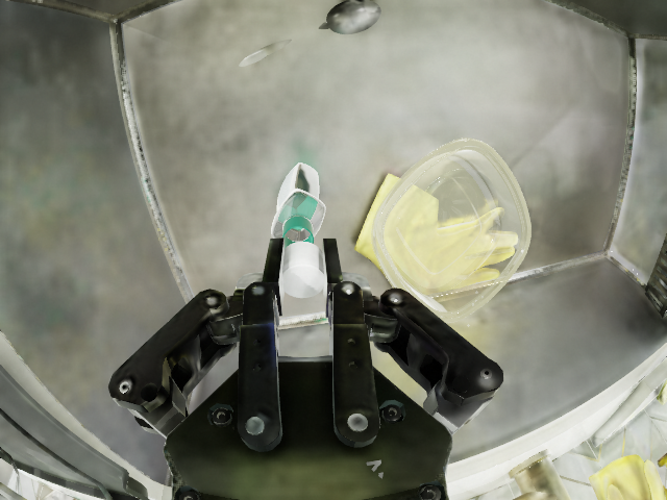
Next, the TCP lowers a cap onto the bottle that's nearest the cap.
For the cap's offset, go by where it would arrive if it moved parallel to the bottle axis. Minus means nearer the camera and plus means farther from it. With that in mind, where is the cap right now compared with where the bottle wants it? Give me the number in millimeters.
-4.8 mm
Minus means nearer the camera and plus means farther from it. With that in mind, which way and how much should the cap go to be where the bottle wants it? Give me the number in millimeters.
+4.8 mm
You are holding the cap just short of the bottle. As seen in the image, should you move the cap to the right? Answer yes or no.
No
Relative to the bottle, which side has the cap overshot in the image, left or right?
Right
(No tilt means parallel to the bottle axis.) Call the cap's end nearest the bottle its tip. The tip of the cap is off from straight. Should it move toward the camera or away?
away
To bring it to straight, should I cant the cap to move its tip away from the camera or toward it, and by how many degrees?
Tip away from the camera, 8°
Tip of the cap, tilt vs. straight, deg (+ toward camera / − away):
8°
